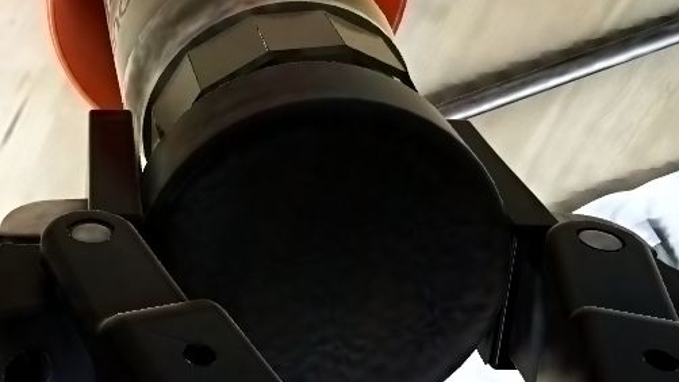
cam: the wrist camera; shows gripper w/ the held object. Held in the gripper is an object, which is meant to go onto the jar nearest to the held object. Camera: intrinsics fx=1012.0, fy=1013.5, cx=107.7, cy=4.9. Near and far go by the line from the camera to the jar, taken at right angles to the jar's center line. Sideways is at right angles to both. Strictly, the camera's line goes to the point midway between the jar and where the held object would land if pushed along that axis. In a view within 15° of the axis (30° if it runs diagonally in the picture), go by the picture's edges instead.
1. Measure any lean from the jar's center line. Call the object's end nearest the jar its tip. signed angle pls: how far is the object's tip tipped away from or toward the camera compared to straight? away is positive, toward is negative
+11.0°
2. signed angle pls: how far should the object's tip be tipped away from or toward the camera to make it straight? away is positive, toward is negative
-11.0°
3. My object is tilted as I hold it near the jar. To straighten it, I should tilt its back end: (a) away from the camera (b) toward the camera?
a
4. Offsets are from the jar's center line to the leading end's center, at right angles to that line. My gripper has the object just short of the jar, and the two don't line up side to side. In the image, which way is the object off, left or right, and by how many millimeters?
Left, 2.7 mm
